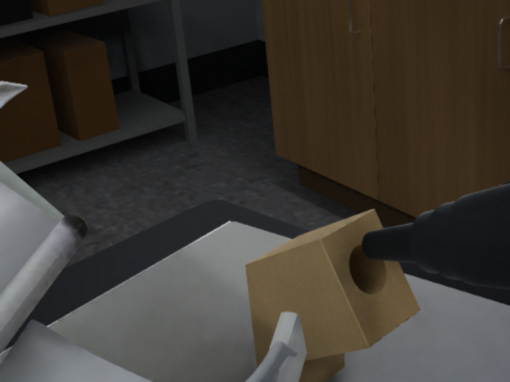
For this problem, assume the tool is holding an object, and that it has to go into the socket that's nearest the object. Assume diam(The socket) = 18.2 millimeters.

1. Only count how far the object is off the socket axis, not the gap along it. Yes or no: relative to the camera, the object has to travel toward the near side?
No
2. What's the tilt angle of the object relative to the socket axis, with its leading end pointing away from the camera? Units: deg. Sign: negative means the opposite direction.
9
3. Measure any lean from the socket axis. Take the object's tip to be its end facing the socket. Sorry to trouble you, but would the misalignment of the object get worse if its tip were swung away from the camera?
Yes
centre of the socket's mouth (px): (368, 269)
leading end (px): (373, 245)
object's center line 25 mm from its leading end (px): (422, 242)
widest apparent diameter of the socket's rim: 52 px
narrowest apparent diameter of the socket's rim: 35 px
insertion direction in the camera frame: [-0.61, 0.27, 0.75]
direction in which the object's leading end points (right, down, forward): [-0.53, 0.09, 0.84]
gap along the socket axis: 6.9 mm
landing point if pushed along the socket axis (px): (359, 249)
